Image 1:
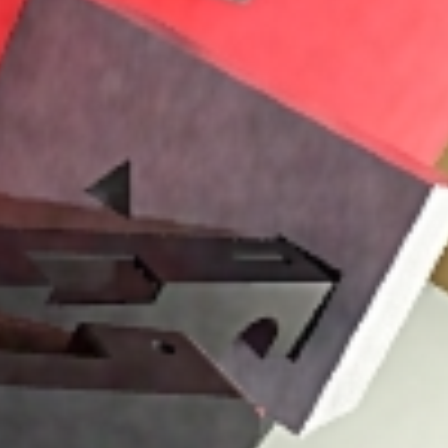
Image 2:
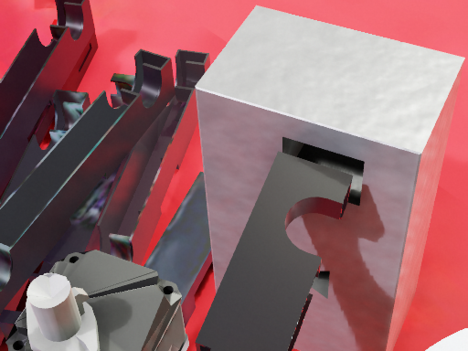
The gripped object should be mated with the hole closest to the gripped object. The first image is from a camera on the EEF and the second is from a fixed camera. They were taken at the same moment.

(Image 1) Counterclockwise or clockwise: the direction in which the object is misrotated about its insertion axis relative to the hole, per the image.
clockwise

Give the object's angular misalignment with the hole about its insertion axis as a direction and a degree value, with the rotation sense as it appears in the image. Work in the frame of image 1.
clockwise 6 deg

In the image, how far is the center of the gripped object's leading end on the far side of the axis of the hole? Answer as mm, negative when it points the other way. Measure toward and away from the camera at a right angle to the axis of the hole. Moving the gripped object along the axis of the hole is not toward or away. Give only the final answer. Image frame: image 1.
-2

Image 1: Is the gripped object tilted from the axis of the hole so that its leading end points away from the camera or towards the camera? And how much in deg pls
towards, 10°

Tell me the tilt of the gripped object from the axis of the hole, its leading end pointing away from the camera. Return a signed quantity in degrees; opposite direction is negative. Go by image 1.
-10

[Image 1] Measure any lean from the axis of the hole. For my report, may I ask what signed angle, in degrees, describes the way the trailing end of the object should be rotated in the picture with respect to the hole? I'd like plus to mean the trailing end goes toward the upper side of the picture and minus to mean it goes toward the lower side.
-5°
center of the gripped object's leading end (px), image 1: [285, 298]
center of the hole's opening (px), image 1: [286, 298]
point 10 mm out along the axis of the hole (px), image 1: [274, 300]
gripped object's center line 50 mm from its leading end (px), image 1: [183, 302]
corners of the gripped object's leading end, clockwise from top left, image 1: [285, 240], [334, 281], [285, 357], [239, 314]
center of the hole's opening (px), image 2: [321, 171]
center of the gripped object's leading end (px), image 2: [313, 177]
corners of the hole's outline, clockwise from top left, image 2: [282, 136], [364, 161], [359, 206], [282, 181]
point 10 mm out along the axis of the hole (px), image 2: [311, 189]
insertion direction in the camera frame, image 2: [0.43, -0.68, 0.60]
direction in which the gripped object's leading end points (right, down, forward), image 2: [0.37, -0.81, 0.46]
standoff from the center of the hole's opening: 5 mm
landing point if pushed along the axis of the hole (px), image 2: [318, 168]
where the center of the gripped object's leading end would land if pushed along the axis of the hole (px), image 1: [291, 297]

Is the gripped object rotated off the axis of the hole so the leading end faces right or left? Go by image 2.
left

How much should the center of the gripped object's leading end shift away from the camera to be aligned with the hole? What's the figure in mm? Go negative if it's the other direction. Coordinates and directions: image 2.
1

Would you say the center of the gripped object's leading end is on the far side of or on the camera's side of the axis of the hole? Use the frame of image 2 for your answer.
camera's side

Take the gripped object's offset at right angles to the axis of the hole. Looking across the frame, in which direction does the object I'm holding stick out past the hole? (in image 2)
To the left.

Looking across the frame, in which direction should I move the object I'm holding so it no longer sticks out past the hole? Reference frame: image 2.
To the right.
